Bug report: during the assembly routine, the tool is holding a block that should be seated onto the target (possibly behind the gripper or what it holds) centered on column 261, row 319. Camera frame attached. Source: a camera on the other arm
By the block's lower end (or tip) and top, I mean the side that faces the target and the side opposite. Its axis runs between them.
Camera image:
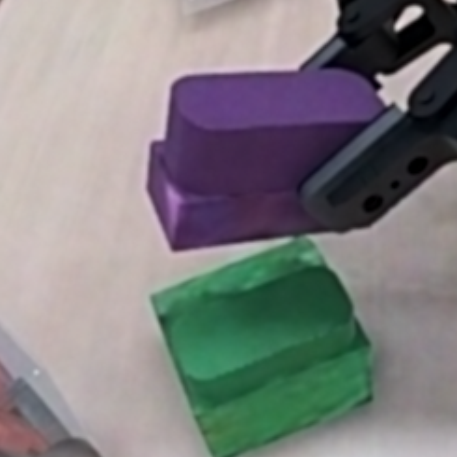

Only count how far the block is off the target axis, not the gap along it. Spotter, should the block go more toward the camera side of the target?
Yes
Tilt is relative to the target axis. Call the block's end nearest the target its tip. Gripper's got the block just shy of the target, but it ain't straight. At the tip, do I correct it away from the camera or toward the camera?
Away
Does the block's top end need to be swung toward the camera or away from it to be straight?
The top end needs to be swung toward the camera.
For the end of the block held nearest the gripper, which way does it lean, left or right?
right
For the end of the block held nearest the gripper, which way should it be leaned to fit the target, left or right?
left
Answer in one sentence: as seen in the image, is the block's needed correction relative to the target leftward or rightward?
Its needed correction is leftward.
